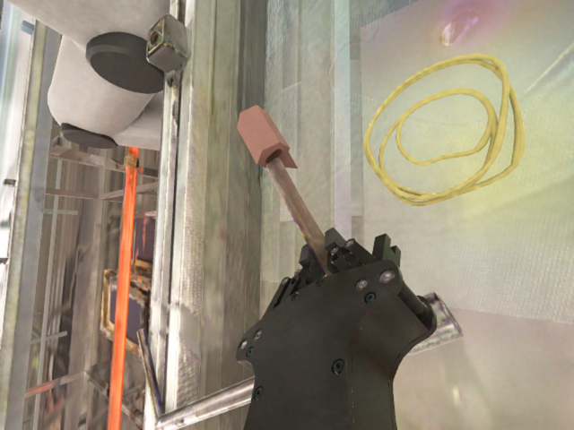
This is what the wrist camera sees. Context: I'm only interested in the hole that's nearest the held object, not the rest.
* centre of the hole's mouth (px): (273, 156)
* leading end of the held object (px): (272, 162)
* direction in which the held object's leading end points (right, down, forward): [-0.48, -0.85, 0.22]
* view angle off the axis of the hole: 55°
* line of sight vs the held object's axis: 65°
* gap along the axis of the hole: 0.6 mm
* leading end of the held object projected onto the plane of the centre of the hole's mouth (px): (271, 161)
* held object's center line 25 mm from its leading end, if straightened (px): (287, 188)

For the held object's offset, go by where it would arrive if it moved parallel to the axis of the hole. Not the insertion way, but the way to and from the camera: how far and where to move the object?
4.2 mm closer to the camera

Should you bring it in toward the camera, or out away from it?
In toward the camera

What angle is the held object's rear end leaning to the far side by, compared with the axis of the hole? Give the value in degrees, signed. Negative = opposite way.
9

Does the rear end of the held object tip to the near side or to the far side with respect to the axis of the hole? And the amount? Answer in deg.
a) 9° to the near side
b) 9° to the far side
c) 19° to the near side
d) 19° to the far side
b
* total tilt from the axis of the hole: 9°
